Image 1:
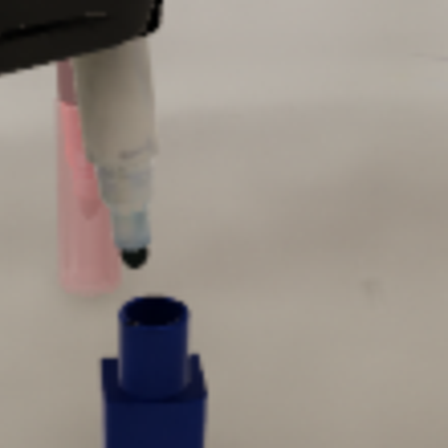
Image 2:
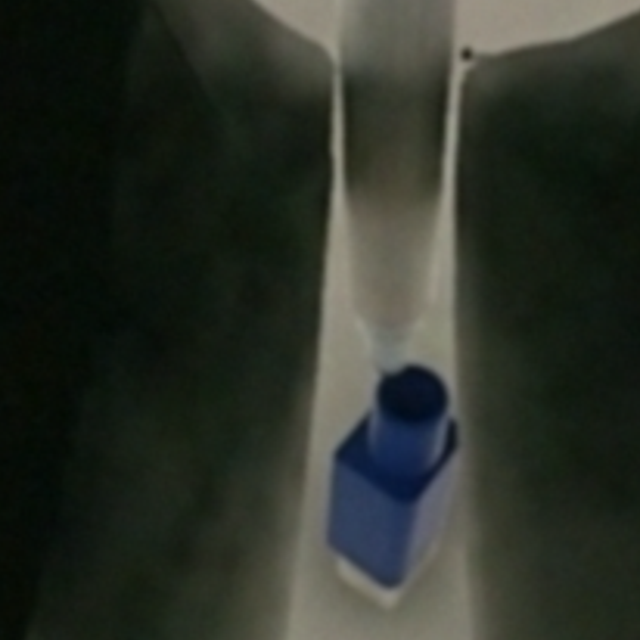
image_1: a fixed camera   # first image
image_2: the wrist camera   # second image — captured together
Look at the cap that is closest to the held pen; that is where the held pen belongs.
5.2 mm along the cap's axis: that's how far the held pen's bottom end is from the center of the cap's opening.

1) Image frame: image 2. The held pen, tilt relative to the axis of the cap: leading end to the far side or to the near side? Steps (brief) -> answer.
If it were straight, the held pen would be seen about 34° from end-on
It's seen about 30° from end-on
Its upper end leans 34 - 30 = 4° to the near side, so its leading end points to the far side
Final answer: far side
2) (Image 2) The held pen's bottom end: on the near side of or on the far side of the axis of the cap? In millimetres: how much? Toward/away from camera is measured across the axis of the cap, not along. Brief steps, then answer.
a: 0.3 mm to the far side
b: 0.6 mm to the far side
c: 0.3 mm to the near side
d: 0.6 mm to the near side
Image 2: leading end at (388, 369), cap at (412, 394)
Image 1: leading end at (136, 267), cap at (154, 311)
Let g be the gap along the axis, d the offset away from image 2's camera, and s the offset to the right in image 2
s ≈ -3.1 mm
In image 2 it looks 2.3 mm out along the axis: 0.55 g + 0.84 d + 0.02 s = 2.3
In image 1 it looks 5.6 mm out along the axis: 0.87 g + 0.28 d - 0.41 s = 5.6
Solving: g = 5.2 mm, d = -0.6 mm
Final answer: d
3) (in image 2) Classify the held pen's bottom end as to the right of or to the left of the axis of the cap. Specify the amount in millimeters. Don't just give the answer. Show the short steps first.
Leading end at (388, 369), cap at (412, 394)
Gap along the axis ≈ 5.2 mm
Pushed straight in, it lands at (385, 395)
Its miss has a component of 26.8 px left
Scale that way ≈ 8.53 px/mm
Offset = 26.8 / 8.53 = 3.1 mm
Final answer: 3.1 mm left
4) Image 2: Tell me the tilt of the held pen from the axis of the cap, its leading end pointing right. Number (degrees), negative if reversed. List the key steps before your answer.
Leading end at (388, 369)
50 mm back along its center line: (396, 46)
If it were straight, that would be at (435, 19)
The difference has a component of 33.5 px left
At about 12.09 px/mm, that's 33.5 / 12.09 = 2.8 mm
Its upper end leans asin(2.8 / 50) = 3° that way, so its leading end points right
Final answer: +3
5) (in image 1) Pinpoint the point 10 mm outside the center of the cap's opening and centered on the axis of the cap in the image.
(154, 240)
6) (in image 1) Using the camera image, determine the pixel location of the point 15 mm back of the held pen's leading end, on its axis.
(123, 157)
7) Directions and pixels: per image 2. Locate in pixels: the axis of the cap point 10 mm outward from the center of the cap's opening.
(420, 343)
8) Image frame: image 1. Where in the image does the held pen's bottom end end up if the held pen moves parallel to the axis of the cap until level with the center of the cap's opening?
(136, 302)
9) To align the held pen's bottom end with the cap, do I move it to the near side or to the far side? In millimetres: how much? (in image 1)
2.3 mm to the near side
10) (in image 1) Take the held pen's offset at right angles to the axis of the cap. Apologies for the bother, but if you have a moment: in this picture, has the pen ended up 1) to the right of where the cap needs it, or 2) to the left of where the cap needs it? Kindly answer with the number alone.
2
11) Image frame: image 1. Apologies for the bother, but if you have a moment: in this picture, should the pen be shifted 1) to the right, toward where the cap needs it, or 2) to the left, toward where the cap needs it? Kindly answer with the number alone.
1
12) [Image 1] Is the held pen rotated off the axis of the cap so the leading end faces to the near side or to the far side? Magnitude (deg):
0°
